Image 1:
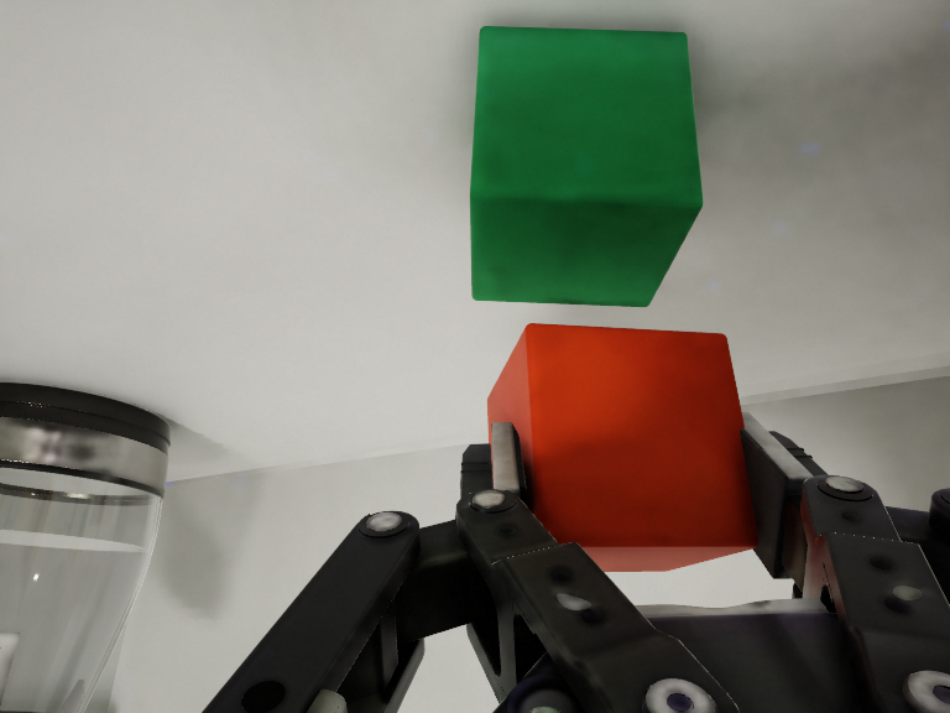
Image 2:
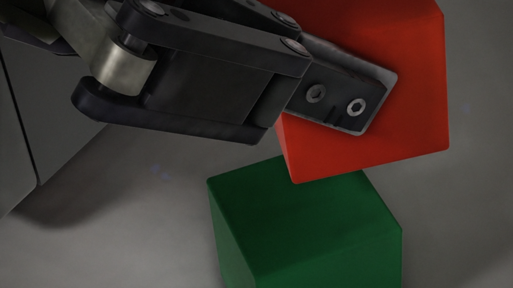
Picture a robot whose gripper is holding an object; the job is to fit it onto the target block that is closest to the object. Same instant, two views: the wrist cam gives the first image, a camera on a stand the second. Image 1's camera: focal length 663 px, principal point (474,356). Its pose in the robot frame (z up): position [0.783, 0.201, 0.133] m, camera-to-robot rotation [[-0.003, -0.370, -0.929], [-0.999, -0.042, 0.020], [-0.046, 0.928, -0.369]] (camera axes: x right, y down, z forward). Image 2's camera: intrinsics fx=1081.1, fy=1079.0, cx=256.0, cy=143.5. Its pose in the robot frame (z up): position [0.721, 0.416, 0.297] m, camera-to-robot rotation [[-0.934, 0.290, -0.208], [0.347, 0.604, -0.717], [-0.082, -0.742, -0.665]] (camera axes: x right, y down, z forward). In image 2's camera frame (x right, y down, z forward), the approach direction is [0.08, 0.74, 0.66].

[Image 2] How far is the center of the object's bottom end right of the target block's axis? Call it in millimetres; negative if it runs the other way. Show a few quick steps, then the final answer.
Leading end at (352,121), target block at (300,202)
Gap along the axis ≈ 18.7 mm
Pushed straight on, it lands at (353,164)
Its miss has a component of 55.0 px right
Scale that way ≈ 3.05 px/mm
Offset = 55.0 / 3.05 = 18.0 mm
Answer: +18.0
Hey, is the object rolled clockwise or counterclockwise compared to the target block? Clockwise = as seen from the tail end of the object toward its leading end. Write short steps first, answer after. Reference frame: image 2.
Across its leading end, its midline runs from (277,138) to (426,105)
Matched to the target block, that would run from (281,146) to (421,98)
So it's rolled about 10° clockwise
Answer: clockwise
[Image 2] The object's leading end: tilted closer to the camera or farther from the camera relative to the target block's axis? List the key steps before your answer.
Leading end at (352,121)
30 mm back along its center line: (343,44)
If it were straight, that would be at (350,47)
The difference has a component of 3.3 px farther from the camera
At about 1.98 px/mm, that's 3.3 / 1.98 = 1.7 mm
Its tail end leans asin(1.7 / 30) = 3° that way, so its leading end points closer to the camera
Answer: closer
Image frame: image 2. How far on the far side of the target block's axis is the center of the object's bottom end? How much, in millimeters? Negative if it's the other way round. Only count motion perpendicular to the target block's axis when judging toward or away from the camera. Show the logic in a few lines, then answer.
Image 2: leading end at (352,121), target block at (300,202)
Image 1: leading end at (594,367), target block at (571,261)
Let g be the gap along the axis, d the offset away from image 2's camera, and s the offset to the right in image 2
s ≈ 18.0 mm
In image 2 it looks 24.5 mm out along the axis: 0.71 g + 0.71 d - 0.03 s = 24.5
In image 1 it looks 5.8 mm across the axis (right is positive): 0.88 d - 0.48 s = 5.8
Solving: g = 18.9 mm, d = 16.4 mm
Answer: +16.4
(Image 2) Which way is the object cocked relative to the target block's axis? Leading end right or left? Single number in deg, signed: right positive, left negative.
+4
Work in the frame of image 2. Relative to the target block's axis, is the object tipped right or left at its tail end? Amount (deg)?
left, 4°
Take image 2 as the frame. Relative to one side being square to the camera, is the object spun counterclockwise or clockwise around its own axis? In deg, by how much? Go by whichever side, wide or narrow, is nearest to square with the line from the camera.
counterclockwise, 10°
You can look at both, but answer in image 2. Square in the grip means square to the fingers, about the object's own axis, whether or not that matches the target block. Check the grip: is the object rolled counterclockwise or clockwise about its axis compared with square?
clockwise
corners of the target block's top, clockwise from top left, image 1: (468,197), (706,205), (649,309), (470,302)
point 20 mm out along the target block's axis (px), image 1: (572,336)
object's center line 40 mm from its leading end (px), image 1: (611,520)
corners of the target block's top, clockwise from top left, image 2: (204,176), (340,134), (404,229), (255,279)
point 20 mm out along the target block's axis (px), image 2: (297,156)
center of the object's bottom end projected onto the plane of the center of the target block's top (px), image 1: (593,304)
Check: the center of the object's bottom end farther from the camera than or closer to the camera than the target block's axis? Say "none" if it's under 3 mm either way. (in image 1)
farther
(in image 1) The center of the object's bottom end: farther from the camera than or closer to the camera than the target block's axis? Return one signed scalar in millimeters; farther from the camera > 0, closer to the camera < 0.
+23.9
